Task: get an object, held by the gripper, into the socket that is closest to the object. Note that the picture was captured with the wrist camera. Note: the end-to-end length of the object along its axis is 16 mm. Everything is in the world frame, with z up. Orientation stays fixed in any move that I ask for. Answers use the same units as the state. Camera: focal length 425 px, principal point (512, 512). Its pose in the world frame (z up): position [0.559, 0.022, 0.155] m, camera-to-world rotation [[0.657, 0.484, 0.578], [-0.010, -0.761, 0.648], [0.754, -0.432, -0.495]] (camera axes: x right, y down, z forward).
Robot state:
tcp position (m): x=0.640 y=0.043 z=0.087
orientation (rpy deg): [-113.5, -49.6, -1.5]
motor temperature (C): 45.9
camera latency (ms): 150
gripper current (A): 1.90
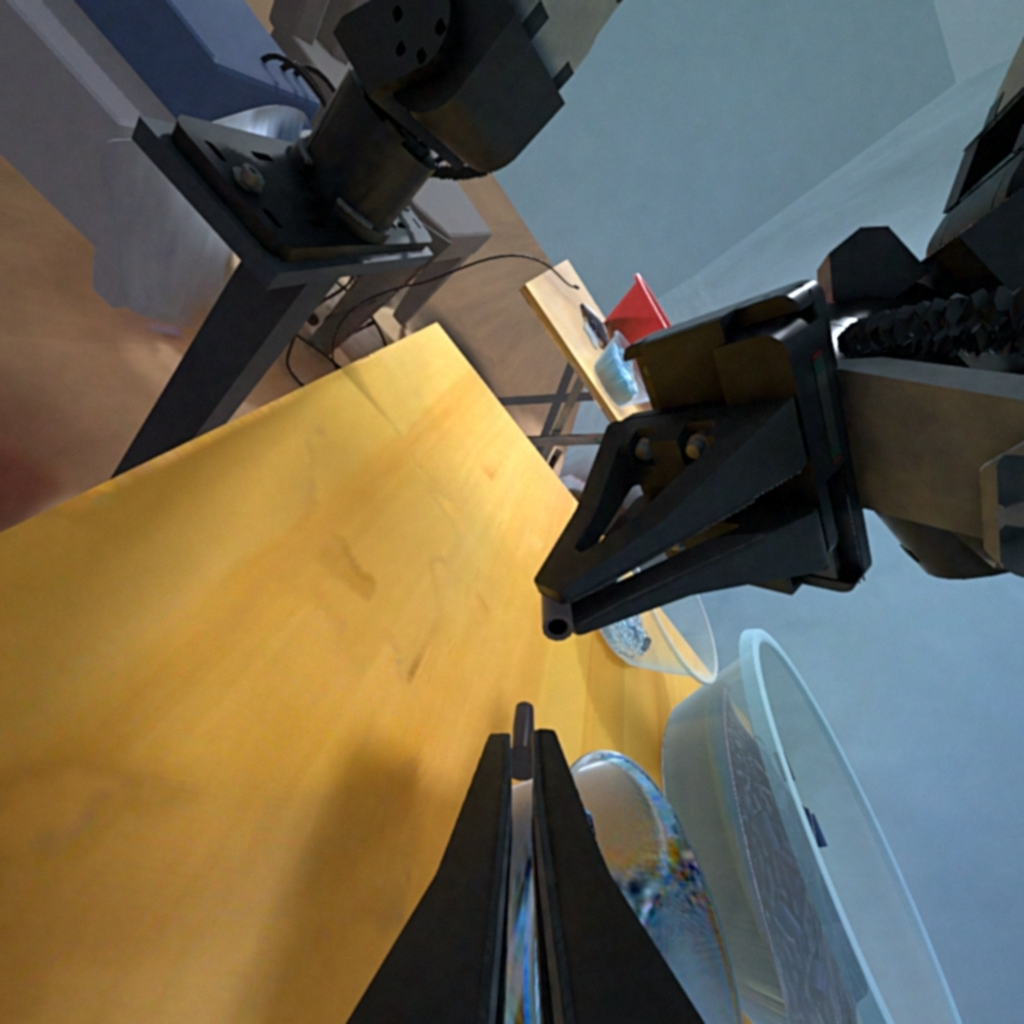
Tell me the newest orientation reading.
[-113.5, -49.6, -1.5]
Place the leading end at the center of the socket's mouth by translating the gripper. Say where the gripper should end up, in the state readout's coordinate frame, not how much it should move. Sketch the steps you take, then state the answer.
Now at x=0.640 y=0.043 z=0.087
Move by x=0.004 y=0.019 z=0.009
x: 0.640 + 0.004 = 0.644
y: 0.043 + 0.019 = 0.062
z: 0.087 + 0.009 = 0.096
Answer: x=0.644 y=0.062 z=0.096
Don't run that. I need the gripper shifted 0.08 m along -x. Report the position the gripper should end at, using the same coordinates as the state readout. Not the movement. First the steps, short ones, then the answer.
Now at x=0.640 y=0.043 z=0.087
Move by x=-0.080 y=0.000 z=0.000
x: 0.640 - 0.080 = 0.560
y: 0.043 + 0.000 = 0.043
z: 0.087 + 0.000 = 0.087
Answer: x=0.560 y=0.043 z=0.087
